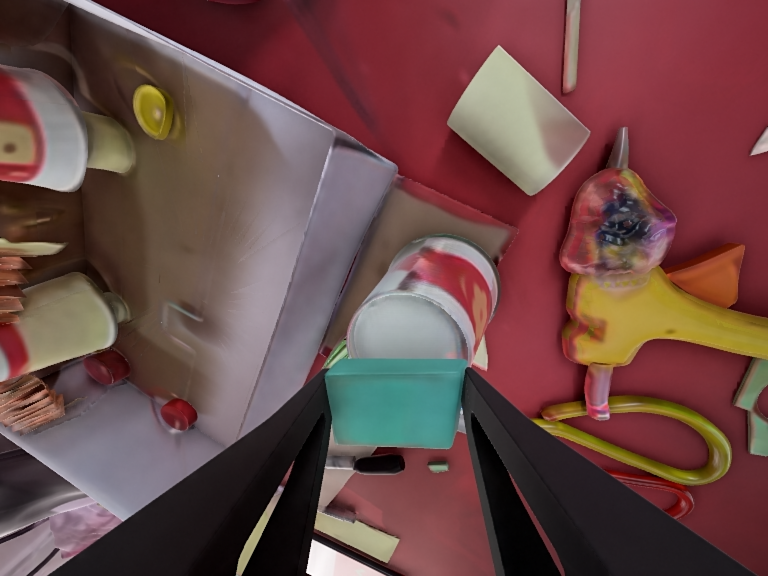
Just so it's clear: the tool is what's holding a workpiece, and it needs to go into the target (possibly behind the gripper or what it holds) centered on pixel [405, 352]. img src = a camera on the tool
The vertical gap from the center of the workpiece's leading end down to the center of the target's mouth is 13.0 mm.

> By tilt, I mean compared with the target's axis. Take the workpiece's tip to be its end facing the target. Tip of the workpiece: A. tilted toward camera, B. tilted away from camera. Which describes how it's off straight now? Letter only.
A
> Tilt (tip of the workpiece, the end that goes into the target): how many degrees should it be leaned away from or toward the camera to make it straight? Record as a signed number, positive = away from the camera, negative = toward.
5°
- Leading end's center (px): (401, 396)
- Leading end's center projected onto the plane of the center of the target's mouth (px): (408, 376)
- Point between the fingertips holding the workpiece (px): (396, 380)
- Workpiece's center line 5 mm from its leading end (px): (401, 408)
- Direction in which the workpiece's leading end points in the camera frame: [0.04, -0.49, 0.87]
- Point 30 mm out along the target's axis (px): (385, 403)
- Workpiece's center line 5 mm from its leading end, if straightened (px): (398, 406)
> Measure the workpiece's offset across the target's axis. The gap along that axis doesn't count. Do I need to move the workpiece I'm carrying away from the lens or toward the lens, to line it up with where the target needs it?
I need to move it toward the lens.
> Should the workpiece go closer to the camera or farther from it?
Closer
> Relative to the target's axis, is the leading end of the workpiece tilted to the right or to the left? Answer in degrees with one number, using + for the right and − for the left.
-16
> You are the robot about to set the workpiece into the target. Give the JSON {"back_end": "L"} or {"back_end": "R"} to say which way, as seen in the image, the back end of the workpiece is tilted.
{"back_end": "R"}
